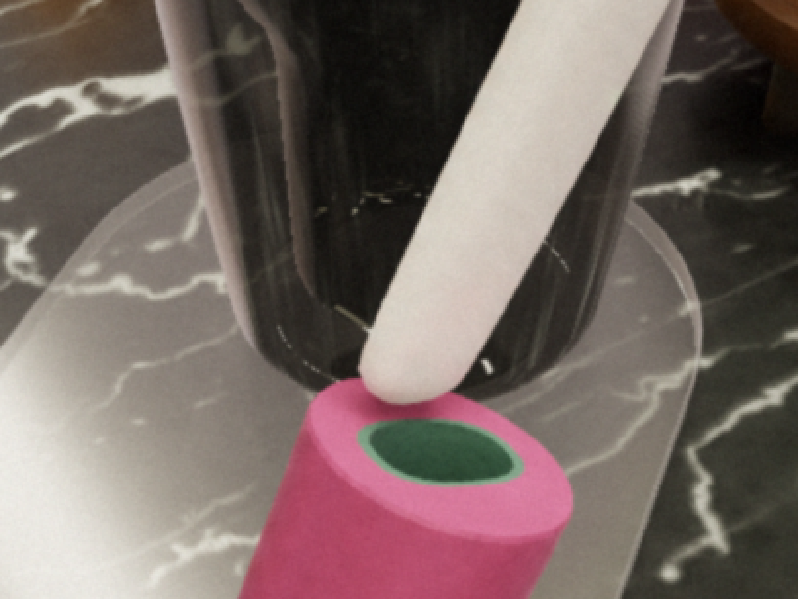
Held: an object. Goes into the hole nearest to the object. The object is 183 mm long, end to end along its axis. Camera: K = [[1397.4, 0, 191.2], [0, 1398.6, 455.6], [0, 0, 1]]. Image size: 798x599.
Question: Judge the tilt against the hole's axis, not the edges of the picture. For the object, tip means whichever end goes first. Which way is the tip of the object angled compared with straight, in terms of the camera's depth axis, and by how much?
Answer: Away from the camera, 2°

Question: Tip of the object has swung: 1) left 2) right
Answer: 1

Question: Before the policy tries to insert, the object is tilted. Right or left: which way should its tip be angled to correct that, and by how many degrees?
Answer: Right, 4 degrees

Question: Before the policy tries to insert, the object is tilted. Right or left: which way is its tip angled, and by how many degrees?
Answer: Left, 4 degrees

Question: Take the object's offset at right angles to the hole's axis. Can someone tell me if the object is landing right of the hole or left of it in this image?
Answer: It's landing left of it.

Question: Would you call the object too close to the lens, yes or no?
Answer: No
